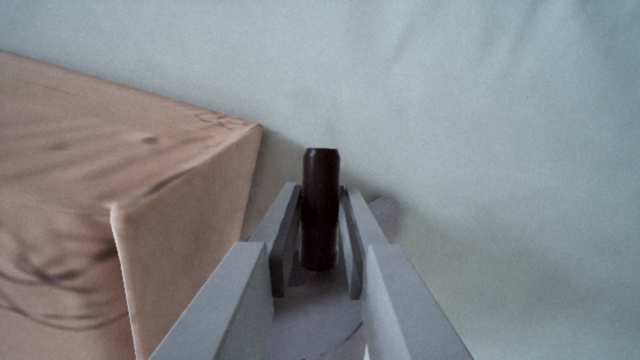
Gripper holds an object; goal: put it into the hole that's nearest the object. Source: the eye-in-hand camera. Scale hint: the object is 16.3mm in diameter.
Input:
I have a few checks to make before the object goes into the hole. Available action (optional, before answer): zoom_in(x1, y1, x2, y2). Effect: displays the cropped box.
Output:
zoom_in(200, 100, 430, 330)
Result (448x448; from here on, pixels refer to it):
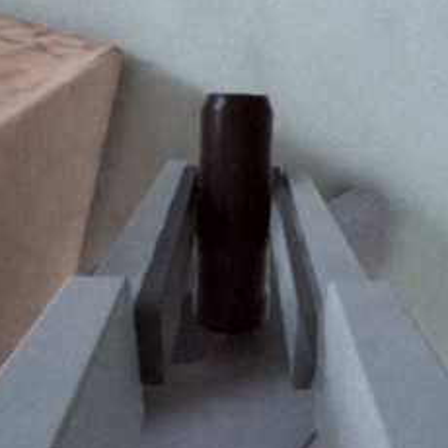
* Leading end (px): [231, 310]
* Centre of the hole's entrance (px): [185, 324]
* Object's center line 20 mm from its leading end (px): [233, 223]
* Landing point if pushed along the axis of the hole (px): [230, 324]
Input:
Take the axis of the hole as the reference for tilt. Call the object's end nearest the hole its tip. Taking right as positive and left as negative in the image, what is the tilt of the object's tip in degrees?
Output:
-2°
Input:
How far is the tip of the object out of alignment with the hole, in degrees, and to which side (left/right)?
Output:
2 degrees, left
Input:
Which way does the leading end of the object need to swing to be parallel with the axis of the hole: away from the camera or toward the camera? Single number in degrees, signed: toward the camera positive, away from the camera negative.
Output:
-12
